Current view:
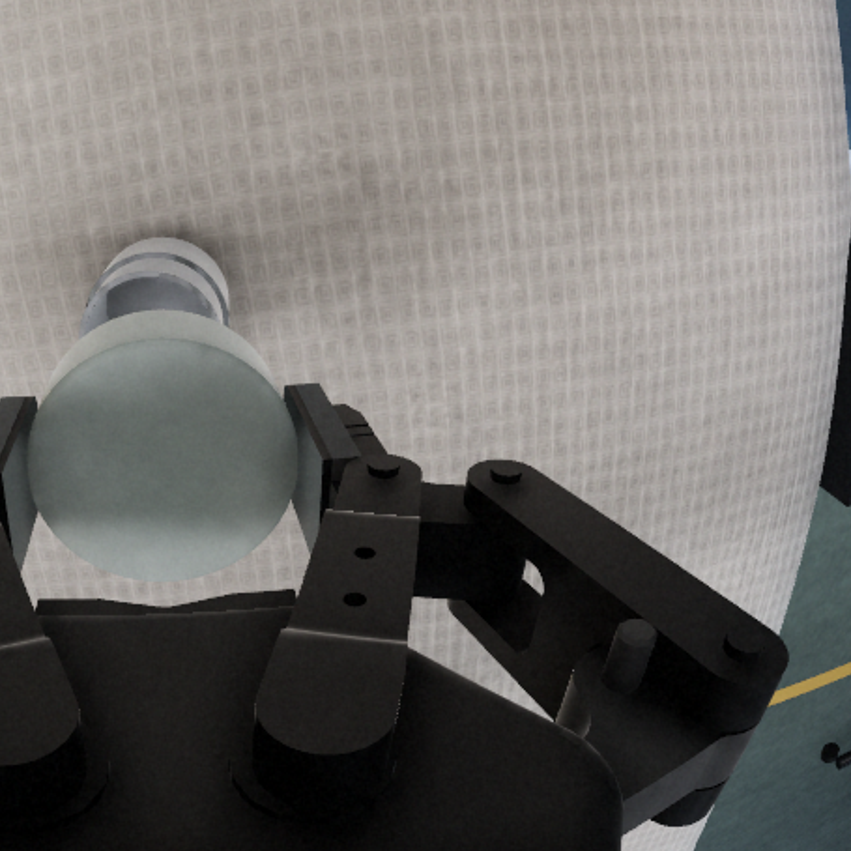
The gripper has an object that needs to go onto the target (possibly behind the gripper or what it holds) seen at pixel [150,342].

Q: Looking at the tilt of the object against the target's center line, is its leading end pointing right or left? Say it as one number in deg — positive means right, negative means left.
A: -5
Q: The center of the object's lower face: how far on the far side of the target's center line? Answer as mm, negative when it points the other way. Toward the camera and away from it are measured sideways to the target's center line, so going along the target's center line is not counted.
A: -6.9
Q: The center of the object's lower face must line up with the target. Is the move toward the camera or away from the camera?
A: Away
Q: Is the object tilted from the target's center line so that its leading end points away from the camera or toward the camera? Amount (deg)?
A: 2 deg away
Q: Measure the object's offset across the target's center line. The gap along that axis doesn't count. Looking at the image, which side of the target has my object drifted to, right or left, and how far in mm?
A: Right, 8.5 mm
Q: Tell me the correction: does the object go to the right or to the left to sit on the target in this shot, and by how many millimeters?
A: To the left, 8.5 millimeters
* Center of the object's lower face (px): (161, 425)
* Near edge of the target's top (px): (168, 273)
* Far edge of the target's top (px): (132, 406)
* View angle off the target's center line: 18 deg
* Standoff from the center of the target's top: 74.4 mm
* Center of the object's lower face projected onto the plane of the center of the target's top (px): (182, 328)
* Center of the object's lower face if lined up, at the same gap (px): (116, 443)
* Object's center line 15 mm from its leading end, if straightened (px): (155, 456)
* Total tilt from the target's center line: 6 deg
